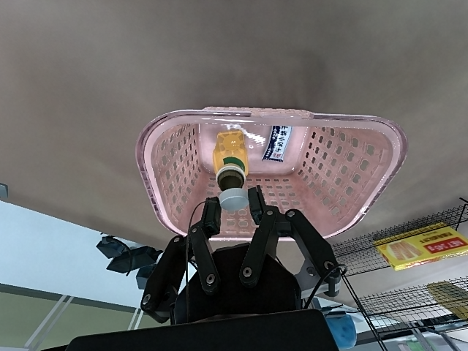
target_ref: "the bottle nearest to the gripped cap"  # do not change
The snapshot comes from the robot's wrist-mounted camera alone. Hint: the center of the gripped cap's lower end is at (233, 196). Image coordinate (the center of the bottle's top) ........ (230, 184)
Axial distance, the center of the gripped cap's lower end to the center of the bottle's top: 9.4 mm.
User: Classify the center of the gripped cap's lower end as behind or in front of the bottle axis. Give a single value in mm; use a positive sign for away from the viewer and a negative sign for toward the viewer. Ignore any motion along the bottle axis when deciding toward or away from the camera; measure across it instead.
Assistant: +11.8
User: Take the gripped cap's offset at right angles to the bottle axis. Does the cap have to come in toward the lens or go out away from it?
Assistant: in
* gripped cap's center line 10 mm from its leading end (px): (234, 202)
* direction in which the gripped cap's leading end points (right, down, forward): [-0.12, -0.78, 0.62]
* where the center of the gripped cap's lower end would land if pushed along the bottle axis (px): (233, 191)
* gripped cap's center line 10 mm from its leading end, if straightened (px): (233, 201)
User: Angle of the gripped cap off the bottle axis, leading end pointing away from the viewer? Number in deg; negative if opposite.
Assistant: -18
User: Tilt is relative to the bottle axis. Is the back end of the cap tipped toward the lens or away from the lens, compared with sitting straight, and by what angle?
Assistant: Away from the lens, 18°
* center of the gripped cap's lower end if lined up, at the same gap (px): (230, 189)
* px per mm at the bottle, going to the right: 0.7
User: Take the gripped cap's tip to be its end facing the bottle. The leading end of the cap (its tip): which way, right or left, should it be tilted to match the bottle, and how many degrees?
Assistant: Right, 6°
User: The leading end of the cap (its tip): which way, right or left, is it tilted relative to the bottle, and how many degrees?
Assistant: Left, 6°
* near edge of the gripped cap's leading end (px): (234, 187)
